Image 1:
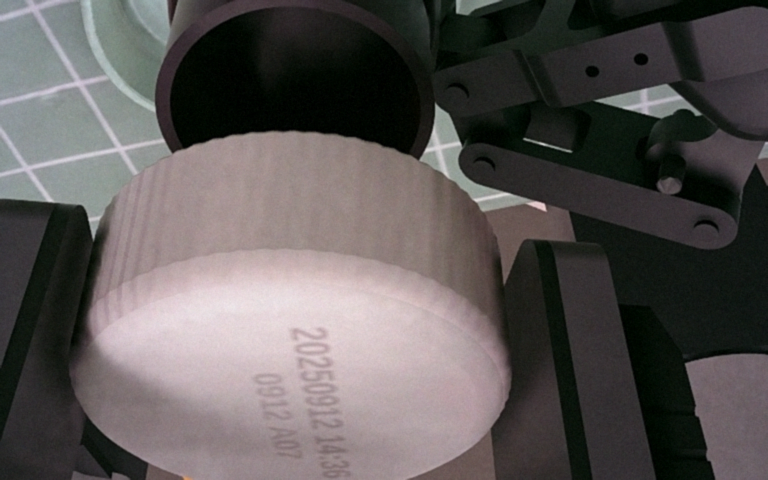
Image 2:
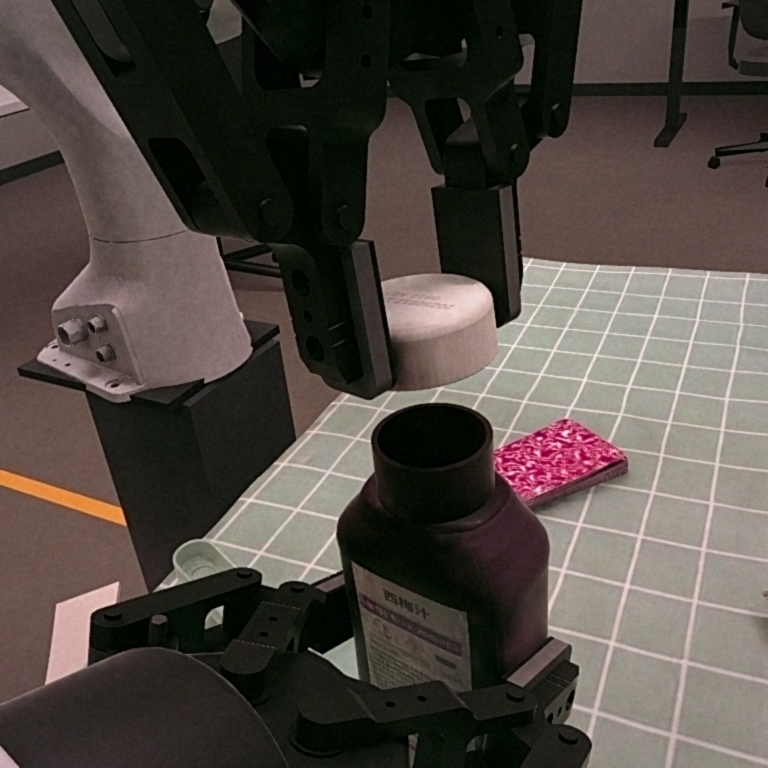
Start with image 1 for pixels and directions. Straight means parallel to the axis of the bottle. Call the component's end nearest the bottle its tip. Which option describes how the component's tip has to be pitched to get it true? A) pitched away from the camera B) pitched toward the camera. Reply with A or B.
A
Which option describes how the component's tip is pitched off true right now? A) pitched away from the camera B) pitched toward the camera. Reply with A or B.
B
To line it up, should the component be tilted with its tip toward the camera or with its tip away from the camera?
Tilt it 5° with its tip away from the camera.
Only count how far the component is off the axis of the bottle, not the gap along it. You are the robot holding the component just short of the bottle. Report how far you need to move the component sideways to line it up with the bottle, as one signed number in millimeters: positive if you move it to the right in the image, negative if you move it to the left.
-1.8 mm
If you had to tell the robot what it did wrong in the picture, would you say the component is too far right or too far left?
I'd say it's too far right.
